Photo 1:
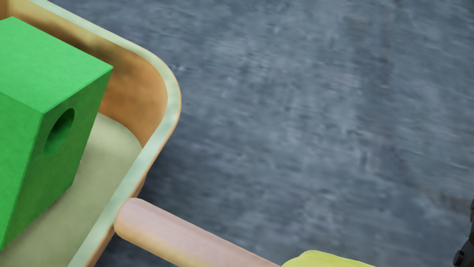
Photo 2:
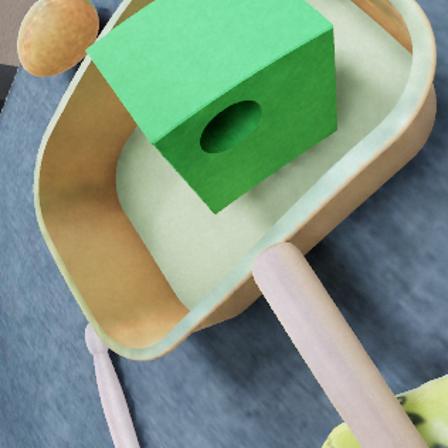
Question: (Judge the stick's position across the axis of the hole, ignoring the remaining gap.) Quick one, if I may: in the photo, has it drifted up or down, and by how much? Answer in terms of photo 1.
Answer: Down, 16 mm

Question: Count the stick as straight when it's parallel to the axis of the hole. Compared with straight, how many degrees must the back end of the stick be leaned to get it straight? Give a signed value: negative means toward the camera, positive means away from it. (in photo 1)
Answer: +3°

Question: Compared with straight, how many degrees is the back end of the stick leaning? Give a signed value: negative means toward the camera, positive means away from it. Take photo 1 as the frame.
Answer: -3°

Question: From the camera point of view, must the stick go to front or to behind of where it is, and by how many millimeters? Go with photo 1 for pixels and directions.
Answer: To behind, 5 mm

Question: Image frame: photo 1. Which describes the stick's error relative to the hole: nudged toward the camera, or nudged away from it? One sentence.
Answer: It's nudged toward the camera.

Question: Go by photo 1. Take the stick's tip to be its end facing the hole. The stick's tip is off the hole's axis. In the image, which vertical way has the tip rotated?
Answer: Down

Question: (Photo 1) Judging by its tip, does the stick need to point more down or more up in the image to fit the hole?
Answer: up
